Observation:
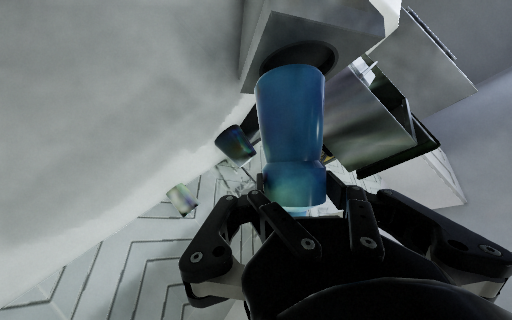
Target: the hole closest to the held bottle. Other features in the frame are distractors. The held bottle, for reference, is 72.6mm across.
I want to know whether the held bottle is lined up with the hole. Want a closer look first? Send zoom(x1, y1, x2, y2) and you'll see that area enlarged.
zoom(110, 0, 420, 310)
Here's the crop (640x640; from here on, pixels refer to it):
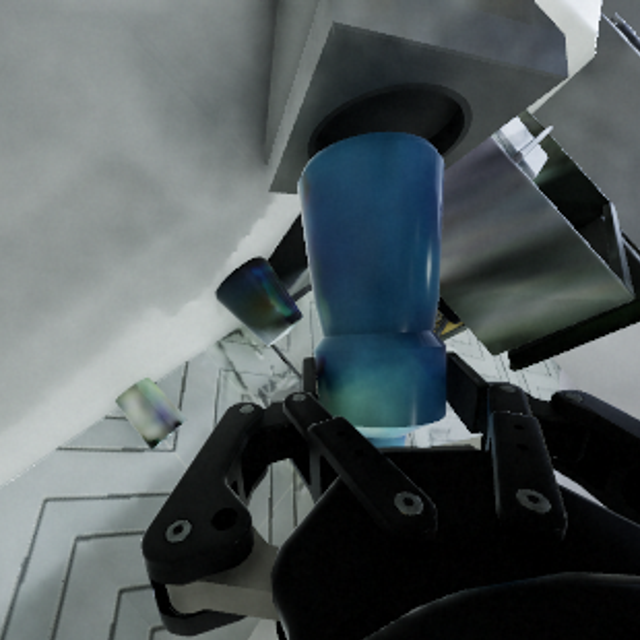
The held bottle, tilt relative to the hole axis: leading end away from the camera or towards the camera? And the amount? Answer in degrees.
0°
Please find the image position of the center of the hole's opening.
(385, 144)
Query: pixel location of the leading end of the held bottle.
(367, 173)
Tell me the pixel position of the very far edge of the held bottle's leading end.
(370, 200)
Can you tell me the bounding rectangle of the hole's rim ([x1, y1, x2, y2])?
[314, 89, 464, 180]
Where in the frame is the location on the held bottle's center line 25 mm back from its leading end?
(369, 221)
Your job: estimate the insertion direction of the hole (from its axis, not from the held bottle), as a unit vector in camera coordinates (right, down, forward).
[-0.06, -1.00, 0.04]
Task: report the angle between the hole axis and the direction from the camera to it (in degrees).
60
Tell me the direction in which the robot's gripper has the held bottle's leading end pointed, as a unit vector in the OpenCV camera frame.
[-0.05, -1.00, 0.03]
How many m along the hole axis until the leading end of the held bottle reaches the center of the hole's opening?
0.0138 m
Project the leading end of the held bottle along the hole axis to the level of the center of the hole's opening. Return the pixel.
(365, 146)
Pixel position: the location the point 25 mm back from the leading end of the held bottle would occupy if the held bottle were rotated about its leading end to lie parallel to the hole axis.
(370, 220)
